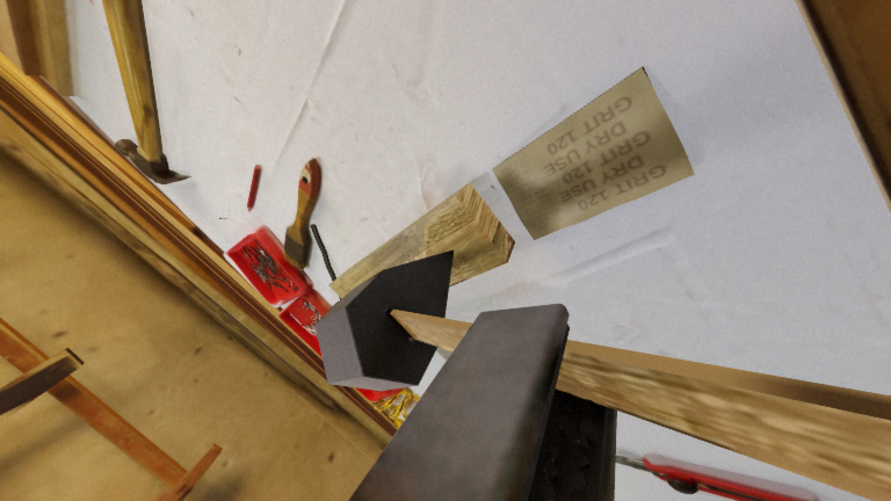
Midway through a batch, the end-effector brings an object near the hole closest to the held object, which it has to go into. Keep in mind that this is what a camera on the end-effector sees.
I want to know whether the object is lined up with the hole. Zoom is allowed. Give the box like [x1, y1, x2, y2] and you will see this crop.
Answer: [320, 230, 480, 390]
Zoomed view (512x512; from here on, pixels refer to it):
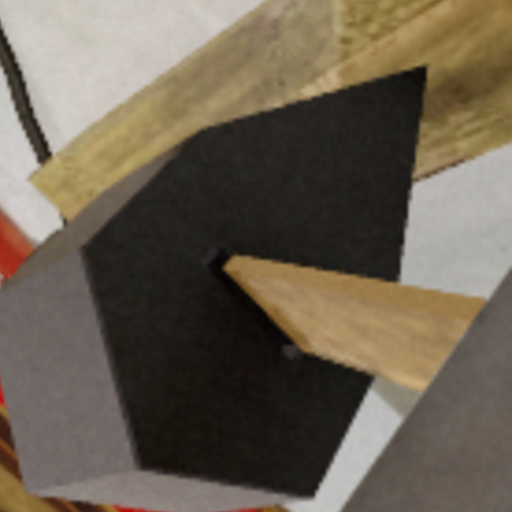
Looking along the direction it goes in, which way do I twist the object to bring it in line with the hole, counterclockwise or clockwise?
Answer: Twist it 4° clockwise.
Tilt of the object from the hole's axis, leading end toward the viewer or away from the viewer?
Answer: Away
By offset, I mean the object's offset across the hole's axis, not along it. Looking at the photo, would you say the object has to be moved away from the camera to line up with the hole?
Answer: Yes
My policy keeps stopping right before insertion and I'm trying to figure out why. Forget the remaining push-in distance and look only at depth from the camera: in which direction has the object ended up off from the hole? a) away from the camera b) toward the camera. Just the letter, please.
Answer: b
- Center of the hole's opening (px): (256, 304)
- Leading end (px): (269, 303)
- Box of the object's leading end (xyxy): [222, 254, 314, 350]
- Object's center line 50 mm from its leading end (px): (435, 348)
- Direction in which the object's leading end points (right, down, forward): [-0.55, 0.12, 0.83]
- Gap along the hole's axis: 6.4 mm
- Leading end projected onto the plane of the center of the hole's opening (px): (248, 311)
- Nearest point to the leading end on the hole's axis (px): (277, 296)
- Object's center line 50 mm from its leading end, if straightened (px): (484, 223)
